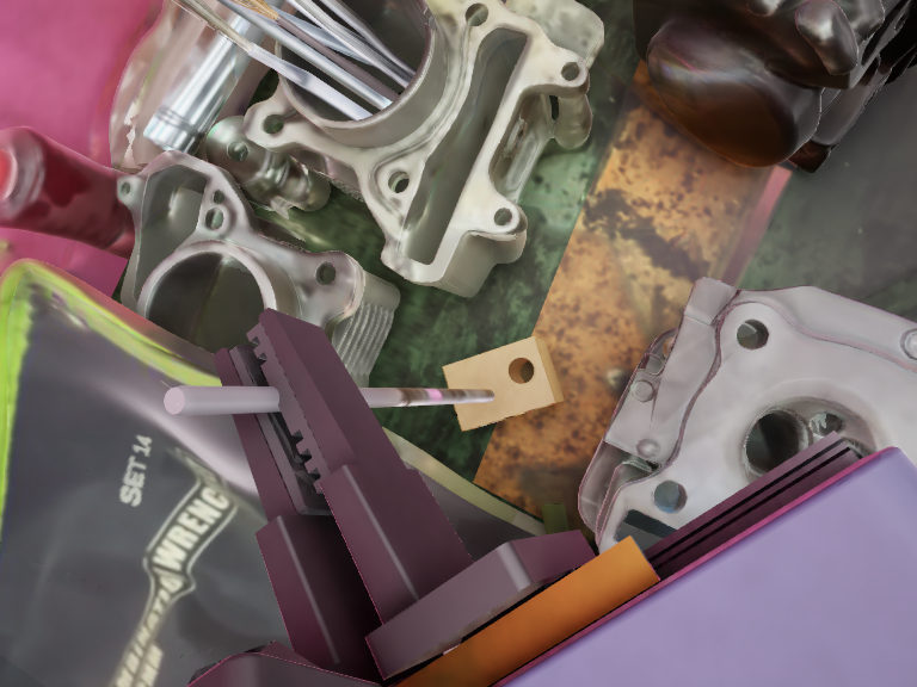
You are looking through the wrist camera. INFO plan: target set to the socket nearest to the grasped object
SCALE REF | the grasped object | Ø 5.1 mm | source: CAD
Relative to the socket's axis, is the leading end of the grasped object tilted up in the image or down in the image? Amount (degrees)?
1° down
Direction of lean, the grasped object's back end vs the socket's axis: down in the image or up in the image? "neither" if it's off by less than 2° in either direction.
neither
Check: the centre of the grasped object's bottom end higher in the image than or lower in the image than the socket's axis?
lower
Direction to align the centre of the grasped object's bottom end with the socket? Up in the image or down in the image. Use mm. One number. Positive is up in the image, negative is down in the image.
10.2
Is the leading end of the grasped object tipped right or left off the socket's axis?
right
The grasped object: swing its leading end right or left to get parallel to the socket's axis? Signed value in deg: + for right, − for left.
-6
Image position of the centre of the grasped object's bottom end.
(489, 395)
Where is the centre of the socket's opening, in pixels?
(521, 370)
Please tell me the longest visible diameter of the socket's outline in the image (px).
26
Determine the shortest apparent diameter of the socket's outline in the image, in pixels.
26
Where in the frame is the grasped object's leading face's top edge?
(489, 389)
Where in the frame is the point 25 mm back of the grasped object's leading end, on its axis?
(468, 396)
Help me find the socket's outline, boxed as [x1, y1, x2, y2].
[508, 357, 534, 383]
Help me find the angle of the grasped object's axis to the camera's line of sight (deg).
17
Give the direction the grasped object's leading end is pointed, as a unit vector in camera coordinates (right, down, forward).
[0.34, 0.07, 0.94]
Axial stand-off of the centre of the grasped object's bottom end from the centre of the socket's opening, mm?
Can't tell exactly from nearly end-on: about 4 to 32 mm. A side view would settle it.
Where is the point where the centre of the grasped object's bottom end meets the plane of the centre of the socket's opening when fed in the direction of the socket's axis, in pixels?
(500, 394)
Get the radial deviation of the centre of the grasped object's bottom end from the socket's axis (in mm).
13.6
